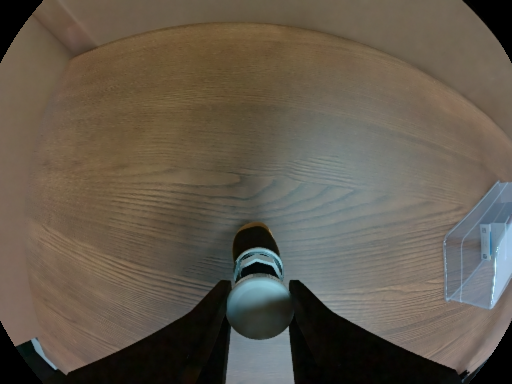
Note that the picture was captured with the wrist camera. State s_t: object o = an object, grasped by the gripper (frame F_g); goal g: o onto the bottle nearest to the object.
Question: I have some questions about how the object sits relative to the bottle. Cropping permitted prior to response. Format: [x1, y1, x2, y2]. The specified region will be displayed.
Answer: [190, 230, 320, 360]
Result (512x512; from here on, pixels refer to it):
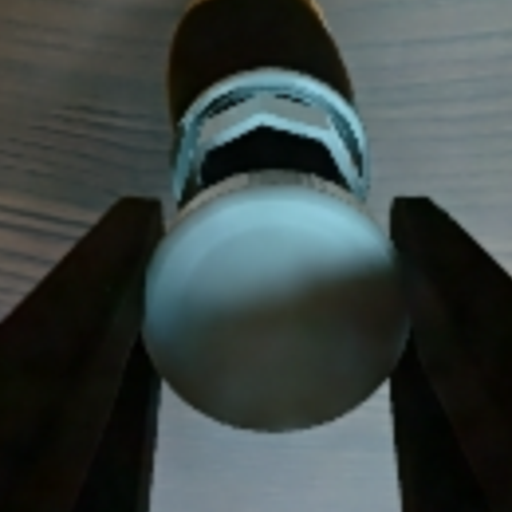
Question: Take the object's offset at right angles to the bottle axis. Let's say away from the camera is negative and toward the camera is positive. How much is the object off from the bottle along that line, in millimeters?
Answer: -8.5 mm
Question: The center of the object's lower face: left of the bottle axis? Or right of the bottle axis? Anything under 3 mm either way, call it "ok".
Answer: ok
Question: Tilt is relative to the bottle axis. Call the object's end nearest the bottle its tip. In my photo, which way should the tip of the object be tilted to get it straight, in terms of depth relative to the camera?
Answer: Toward the camera
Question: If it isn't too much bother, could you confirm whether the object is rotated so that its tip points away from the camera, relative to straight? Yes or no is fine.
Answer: Yes
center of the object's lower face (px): [274, 284]
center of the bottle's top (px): [270, 201]
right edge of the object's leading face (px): [394, 278]
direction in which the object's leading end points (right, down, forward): [0.01, 0.33, 0.94]
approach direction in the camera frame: [0.01, 0.09, 1.00]
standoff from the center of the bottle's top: 0.0081 m
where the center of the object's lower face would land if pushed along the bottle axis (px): [273, 258]
